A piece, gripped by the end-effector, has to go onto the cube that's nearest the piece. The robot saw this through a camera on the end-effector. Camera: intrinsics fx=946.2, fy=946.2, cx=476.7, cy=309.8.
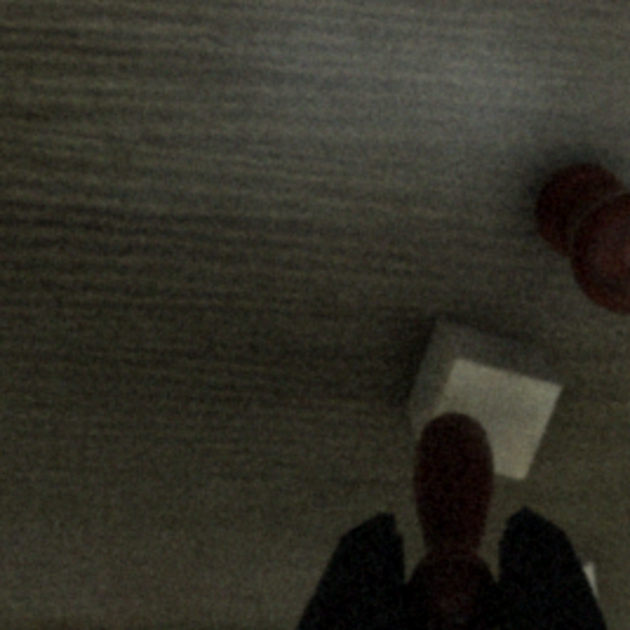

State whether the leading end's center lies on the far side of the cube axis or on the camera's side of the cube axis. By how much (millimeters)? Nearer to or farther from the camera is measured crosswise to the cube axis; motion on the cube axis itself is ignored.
4 mm to the camera's side
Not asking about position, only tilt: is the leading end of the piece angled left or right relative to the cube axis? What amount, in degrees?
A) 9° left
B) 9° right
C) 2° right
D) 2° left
B
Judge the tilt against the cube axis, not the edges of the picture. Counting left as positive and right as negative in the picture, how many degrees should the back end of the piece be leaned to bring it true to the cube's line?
-9°
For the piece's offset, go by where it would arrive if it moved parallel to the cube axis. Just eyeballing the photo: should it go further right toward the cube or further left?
It should go further right.
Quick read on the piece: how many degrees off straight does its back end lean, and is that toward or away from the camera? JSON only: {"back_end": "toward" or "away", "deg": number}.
{"back_end": "toward", "deg": 3}
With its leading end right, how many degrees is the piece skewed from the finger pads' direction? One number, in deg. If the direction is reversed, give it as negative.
0
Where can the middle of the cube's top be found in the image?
(491, 422)
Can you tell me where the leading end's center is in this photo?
(453, 442)
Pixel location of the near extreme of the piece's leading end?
(442, 412)
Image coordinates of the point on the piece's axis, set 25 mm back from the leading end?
(453, 494)
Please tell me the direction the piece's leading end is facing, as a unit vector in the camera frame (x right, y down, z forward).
[-0.02, -0.33, 0.94]
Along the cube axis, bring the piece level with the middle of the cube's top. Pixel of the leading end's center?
(448, 425)
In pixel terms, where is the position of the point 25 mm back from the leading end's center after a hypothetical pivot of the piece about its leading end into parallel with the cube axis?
(471, 494)
